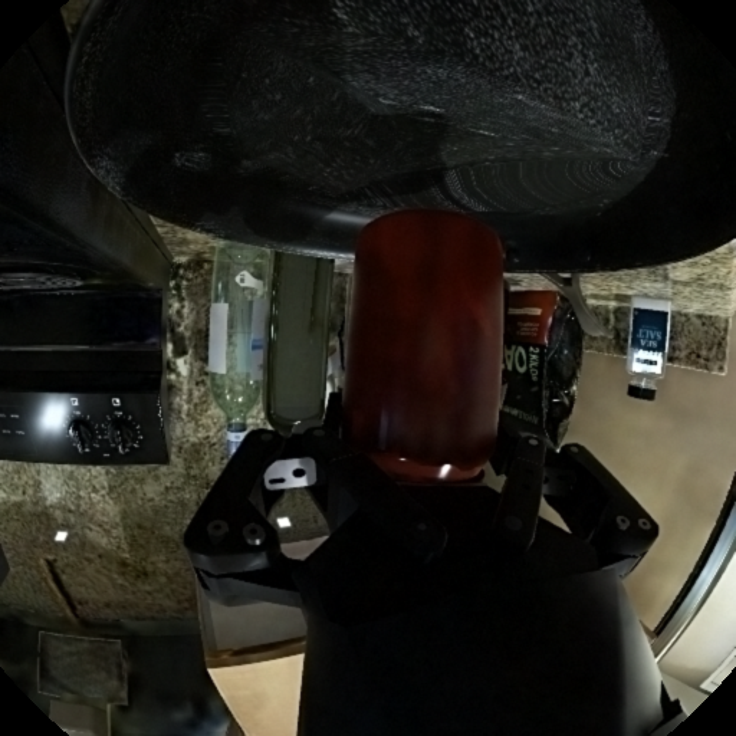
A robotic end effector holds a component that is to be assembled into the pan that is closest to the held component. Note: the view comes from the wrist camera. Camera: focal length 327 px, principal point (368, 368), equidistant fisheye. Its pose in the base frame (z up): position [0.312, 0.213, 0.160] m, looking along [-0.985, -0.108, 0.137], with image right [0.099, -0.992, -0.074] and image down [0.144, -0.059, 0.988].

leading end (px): (429, 241)
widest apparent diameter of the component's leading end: 138 px
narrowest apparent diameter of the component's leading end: 60 px
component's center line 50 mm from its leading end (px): (425, 339)
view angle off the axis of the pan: 70°
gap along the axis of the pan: 6.8 mm
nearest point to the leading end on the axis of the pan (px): (425, 228)
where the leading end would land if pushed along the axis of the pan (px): (430, 228)

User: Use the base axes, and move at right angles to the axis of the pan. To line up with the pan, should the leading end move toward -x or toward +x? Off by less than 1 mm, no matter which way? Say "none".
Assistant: +x

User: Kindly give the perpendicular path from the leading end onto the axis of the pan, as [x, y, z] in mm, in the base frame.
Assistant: [21.0, 7.9, 0.0]

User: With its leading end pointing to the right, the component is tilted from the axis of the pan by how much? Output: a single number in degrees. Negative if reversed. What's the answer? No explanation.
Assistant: -1

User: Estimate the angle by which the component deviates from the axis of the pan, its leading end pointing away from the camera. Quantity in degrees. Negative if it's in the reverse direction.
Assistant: 11

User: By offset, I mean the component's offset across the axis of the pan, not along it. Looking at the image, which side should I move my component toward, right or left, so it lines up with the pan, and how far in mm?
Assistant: Left, 2.2 mm

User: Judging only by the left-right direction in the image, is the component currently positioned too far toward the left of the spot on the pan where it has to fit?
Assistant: No

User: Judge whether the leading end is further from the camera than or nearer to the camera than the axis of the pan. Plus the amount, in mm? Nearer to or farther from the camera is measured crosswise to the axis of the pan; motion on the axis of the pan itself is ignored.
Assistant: further, 22.4 mm
